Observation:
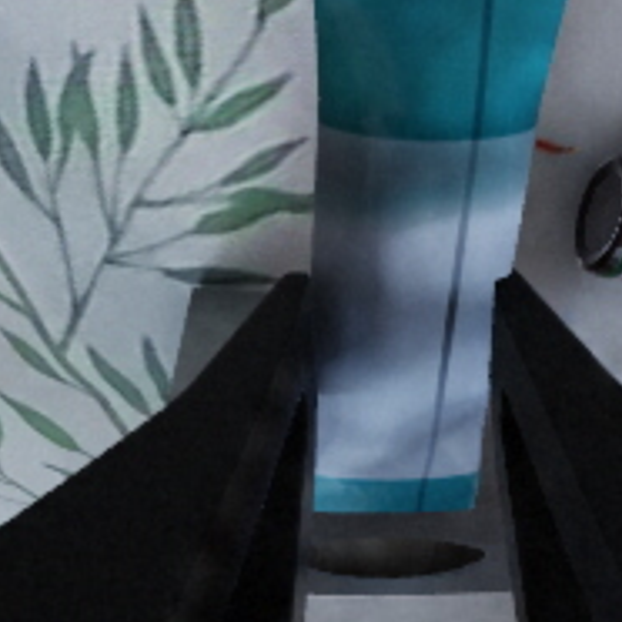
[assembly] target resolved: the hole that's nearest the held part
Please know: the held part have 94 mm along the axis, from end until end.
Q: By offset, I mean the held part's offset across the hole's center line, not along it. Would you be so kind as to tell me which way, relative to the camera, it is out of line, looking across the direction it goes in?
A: Away from the camera
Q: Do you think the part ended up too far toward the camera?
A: No
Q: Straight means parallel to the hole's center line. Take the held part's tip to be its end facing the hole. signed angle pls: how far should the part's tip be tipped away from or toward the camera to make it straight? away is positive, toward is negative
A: -5°
